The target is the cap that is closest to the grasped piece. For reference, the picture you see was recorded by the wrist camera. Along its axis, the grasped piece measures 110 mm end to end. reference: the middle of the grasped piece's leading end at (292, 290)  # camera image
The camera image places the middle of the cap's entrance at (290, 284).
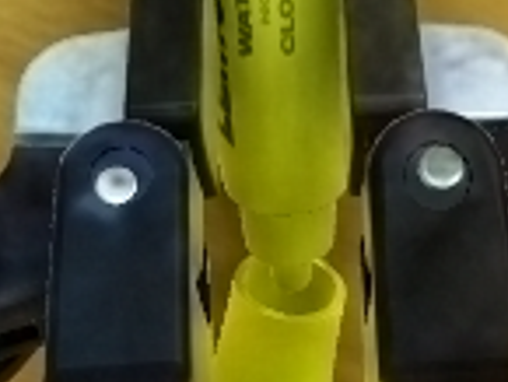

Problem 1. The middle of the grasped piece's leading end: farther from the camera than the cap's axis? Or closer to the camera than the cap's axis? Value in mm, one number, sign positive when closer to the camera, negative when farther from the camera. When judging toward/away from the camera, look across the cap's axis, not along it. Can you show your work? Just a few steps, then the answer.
Leading end at (292, 290), cap at (290, 284)
Gap along the axis ≈ 0.4 mm
Pushed straight in, it lands at (292, 292)
Its miss has a component of 7.5 px closer to the camera
Scale that way ≈ 4.45 px/mm
Offset = 7.5 / 4.45 = 1.7 mm
Final answer: 1.7
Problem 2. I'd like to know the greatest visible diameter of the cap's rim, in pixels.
94 px
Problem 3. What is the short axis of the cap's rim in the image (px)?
58 px
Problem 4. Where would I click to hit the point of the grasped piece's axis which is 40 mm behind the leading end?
(278, 39)
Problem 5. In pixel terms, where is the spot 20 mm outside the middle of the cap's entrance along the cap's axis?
(313, 169)
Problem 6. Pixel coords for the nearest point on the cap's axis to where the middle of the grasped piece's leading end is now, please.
(290, 282)
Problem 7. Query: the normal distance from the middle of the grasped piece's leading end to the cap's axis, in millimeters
1.8 mm
